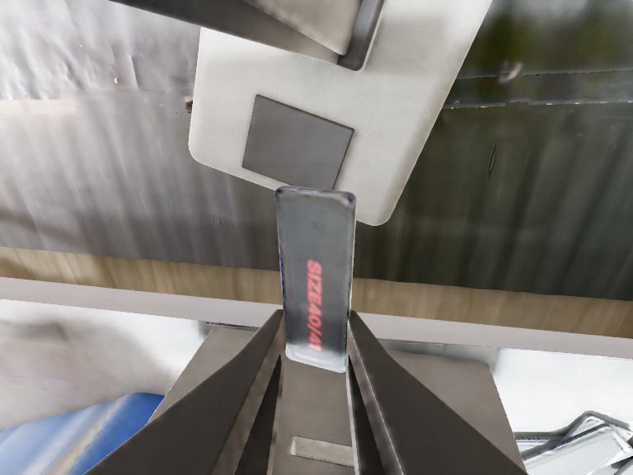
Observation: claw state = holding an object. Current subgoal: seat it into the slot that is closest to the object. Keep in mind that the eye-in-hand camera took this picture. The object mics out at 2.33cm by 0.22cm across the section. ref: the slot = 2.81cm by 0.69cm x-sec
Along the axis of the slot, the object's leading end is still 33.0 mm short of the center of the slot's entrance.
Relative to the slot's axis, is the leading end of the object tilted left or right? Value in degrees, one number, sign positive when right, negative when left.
0

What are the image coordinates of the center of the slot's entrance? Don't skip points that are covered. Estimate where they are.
x=327, y=451

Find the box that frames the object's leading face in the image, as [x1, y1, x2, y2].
[286, 354, 346, 375]

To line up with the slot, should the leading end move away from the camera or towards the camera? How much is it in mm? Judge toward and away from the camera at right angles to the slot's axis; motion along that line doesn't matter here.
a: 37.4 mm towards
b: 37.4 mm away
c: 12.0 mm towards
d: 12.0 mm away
c

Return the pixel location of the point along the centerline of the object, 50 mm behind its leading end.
x=314, y=246

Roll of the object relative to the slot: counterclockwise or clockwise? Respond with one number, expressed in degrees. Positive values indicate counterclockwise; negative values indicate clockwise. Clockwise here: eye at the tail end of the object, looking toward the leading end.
-7

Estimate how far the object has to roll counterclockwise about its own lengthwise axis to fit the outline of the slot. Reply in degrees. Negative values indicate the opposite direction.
7

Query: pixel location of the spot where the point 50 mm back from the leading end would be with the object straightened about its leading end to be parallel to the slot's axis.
x=314, y=245

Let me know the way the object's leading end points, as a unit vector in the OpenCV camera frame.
[0.00, 0.88, 0.47]

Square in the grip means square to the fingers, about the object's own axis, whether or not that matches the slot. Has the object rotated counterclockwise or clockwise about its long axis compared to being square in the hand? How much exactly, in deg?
Clockwise, 18°

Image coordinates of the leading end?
x=315, y=364

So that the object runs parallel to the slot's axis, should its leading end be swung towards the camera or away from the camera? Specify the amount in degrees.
Towards, 1°

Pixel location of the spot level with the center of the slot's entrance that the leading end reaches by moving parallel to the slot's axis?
x=316, y=421

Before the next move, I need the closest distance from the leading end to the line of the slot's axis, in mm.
12.8 mm
